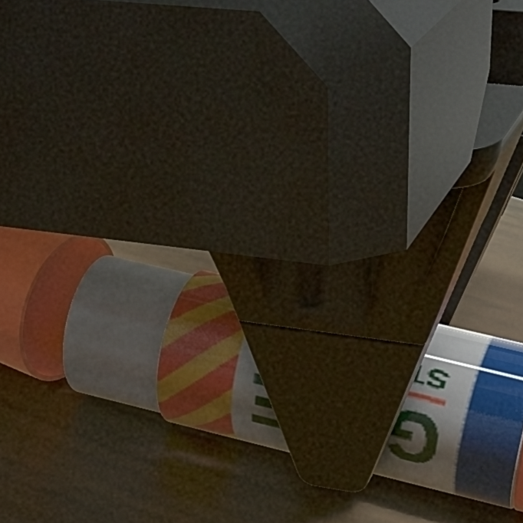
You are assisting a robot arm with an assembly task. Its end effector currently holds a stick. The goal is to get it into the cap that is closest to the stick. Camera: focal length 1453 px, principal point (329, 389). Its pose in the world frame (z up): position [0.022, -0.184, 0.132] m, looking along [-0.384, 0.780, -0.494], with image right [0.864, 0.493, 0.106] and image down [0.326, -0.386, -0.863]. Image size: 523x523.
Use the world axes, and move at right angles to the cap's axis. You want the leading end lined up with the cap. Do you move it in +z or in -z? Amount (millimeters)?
+z, 2 mm
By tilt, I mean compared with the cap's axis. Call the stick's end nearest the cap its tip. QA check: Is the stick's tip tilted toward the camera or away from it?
The tip is tilted 10° toward the camera.
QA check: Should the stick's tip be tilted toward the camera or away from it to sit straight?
The tip should be tilted 10° away from the camera.
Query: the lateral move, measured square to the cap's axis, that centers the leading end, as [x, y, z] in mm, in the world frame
[0.0, -0.4, 1.6]
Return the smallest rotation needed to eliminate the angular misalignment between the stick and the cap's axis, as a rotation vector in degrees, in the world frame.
[0, 1, -12]
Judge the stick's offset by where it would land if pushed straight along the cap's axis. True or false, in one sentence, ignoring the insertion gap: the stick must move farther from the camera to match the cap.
False, it must not move farther from the camera.
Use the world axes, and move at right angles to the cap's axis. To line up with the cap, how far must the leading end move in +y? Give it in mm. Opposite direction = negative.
0
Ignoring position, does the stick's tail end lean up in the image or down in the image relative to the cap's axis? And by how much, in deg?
Up, 7 degrees
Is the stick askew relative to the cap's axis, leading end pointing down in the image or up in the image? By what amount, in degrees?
Down, 7 degrees
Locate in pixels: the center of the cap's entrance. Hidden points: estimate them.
(70, 307)
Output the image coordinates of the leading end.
(94, 323)
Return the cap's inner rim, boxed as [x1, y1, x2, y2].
[22, 238, 114, 376]
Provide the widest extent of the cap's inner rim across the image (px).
144 px
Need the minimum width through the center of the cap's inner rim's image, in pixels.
80 px
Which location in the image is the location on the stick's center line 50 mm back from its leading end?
(366, 389)
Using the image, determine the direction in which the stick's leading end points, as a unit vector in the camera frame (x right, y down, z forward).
[-0.95, -0.23, 0.22]
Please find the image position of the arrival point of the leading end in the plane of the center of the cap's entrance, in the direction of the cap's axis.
(71, 315)
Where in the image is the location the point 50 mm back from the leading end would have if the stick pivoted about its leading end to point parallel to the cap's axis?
(341, 419)
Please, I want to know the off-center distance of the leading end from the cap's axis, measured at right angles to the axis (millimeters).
2 mm
